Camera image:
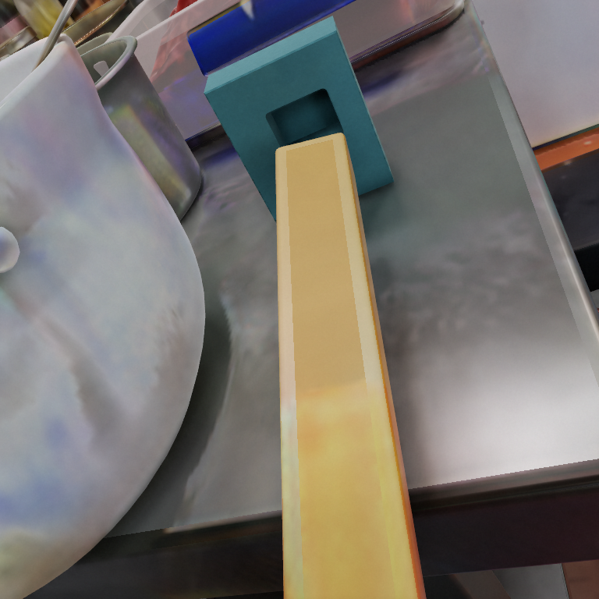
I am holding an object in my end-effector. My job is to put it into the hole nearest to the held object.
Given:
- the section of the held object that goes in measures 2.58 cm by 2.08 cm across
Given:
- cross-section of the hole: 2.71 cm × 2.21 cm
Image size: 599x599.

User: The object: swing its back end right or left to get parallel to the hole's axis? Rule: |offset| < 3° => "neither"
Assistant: neither
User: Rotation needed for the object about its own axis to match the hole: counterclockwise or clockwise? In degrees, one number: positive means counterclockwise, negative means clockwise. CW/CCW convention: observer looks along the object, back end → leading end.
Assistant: 8.8
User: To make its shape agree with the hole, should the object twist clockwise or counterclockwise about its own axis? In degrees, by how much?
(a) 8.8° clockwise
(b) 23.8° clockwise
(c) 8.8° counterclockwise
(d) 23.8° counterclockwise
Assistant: c
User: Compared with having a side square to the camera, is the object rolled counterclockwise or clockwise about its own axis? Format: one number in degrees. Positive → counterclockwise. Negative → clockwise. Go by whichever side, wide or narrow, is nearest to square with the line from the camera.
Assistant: 9.1
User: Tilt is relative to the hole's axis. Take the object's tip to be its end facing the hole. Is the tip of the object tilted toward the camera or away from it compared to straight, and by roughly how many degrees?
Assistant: Toward the camera, 8.6°
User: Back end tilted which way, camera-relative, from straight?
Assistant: Away from the camera.
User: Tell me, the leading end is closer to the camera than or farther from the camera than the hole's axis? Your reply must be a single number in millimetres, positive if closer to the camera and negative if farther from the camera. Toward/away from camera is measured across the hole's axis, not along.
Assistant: 0
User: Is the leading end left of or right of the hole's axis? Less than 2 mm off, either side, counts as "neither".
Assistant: right
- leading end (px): [315, 161]
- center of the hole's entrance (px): [305, 124]
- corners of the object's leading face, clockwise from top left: [274, 146], [343, 129], [354, 175], [289, 191]
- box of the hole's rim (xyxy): [263, 86, 345, 159]
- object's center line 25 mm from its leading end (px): [319, 204]
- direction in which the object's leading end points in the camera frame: [-0.04, -0.75, 0.66]
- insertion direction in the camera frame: [-0.03, -0.64, 0.77]
